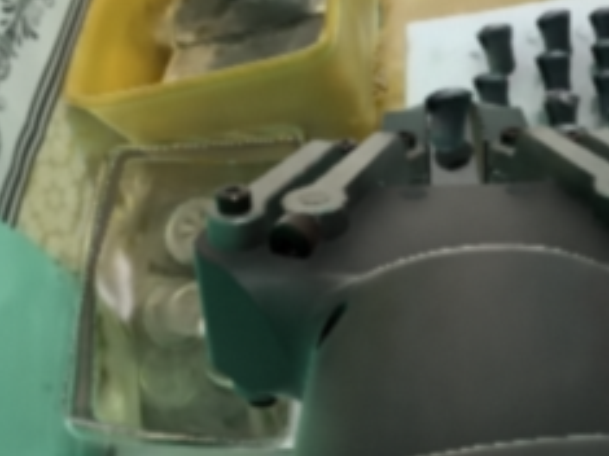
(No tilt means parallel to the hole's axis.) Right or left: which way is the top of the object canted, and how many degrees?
Right, 11.9 degrees

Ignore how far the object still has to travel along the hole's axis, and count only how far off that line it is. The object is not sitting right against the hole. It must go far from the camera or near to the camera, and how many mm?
Far from the camera, by 6.9 mm.

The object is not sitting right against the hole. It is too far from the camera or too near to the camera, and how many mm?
Too near to the camera, by 6.9 mm.

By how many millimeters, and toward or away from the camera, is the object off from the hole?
6.9 mm toward the camera.
